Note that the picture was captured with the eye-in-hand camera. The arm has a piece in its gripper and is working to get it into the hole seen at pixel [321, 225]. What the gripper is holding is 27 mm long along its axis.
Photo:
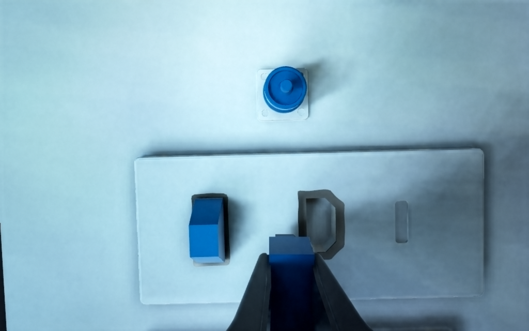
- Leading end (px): (287, 259)
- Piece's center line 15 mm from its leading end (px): (289, 276)
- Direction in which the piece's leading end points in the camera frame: [0.01, -0.13, 0.99]
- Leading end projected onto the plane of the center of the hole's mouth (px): (286, 252)

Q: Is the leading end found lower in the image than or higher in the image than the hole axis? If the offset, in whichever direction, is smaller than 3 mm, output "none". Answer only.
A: Lower

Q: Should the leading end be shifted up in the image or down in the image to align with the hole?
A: Up

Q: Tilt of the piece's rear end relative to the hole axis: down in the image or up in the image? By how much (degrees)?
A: 4 deg down

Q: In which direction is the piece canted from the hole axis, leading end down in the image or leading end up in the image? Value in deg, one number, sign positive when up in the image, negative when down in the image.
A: 4

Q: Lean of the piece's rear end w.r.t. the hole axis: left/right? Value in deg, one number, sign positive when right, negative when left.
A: -1

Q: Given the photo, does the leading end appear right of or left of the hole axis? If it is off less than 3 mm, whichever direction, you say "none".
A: Left
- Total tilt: 4 deg
